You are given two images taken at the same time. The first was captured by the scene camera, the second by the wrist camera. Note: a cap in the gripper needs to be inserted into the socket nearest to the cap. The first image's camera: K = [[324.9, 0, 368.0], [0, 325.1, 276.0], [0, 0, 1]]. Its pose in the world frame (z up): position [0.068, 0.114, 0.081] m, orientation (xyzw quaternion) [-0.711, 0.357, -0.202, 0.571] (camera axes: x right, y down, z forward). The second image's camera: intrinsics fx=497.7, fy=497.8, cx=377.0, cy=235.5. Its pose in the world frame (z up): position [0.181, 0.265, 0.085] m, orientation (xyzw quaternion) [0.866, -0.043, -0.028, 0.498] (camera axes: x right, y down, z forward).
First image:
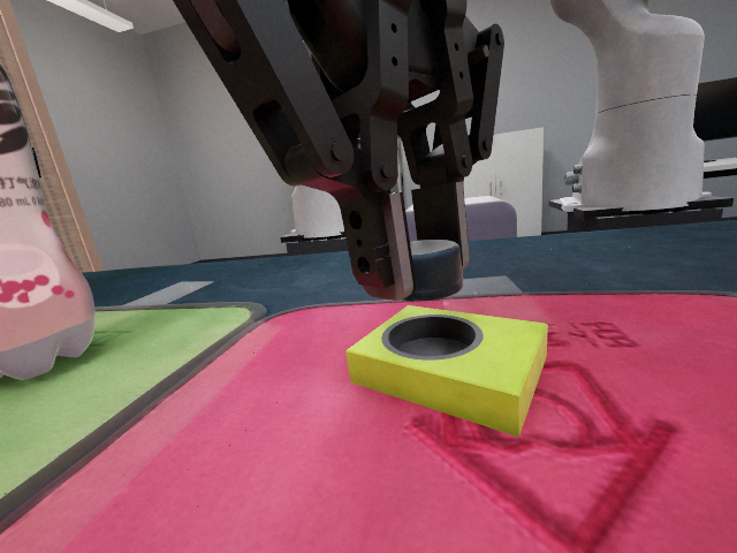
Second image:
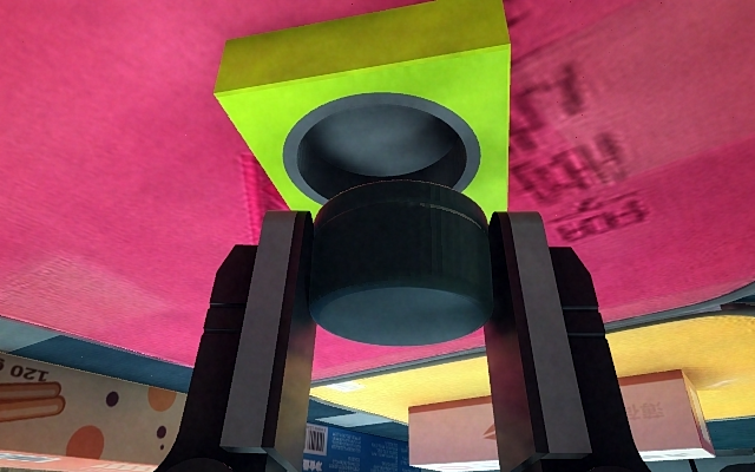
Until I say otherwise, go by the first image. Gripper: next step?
Shift the cap 1 mm to the right and 6 mm toward the viewer. Then push it straight in.

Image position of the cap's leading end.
(423, 287)

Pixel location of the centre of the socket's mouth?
(430, 334)

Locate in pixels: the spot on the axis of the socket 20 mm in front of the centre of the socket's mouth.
(427, 288)

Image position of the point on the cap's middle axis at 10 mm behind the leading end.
(421, 264)

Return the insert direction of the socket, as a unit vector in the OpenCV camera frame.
[0.12, 0.96, 0.27]

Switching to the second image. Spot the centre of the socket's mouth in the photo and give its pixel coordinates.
(381, 165)

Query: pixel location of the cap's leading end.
(400, 230)

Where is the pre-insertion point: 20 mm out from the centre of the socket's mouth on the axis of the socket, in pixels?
(381, 248)

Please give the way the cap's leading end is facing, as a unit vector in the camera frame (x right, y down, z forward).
[0.02, -0.86, 0.50]

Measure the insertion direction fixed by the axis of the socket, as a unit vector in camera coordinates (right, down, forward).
[0.01, -0.86, 0.50]

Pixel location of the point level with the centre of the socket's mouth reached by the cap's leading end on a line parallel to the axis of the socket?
(398, 151)

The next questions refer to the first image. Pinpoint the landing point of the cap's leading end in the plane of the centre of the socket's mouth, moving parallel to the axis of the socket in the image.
(427, 328)
